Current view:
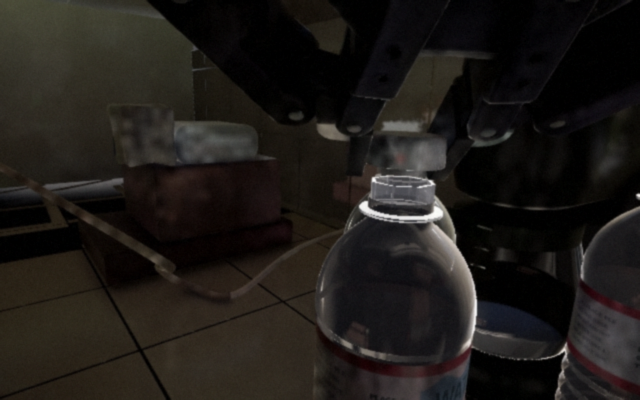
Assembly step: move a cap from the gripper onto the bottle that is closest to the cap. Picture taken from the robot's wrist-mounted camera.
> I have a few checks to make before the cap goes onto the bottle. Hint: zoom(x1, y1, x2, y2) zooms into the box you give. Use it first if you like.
zoom(350, 100, 500, 250)
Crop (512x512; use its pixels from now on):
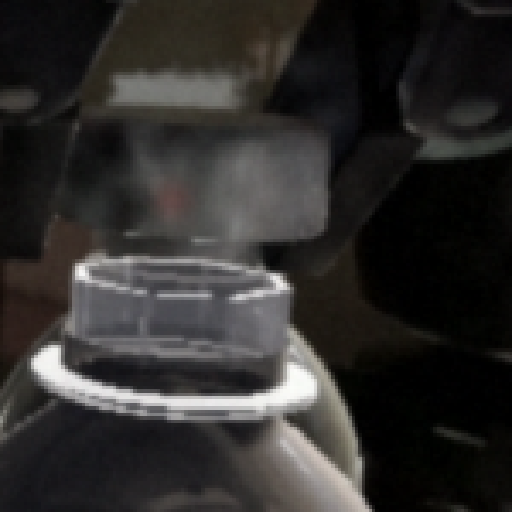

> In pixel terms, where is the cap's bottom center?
[182, 219]

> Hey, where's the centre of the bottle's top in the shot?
[179, 276]

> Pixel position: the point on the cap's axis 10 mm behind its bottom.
[191, 127]

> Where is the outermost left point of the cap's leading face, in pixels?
[47, 208]

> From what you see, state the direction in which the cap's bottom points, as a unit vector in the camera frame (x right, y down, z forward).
[-0.04, 0.97, 0.25]

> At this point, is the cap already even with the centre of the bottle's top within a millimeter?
No

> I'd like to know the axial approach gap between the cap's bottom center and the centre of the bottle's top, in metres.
0.0064

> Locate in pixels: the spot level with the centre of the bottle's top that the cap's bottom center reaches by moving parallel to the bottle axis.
[178, 275]

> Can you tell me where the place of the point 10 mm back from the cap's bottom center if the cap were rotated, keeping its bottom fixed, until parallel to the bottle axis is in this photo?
[190, 127]
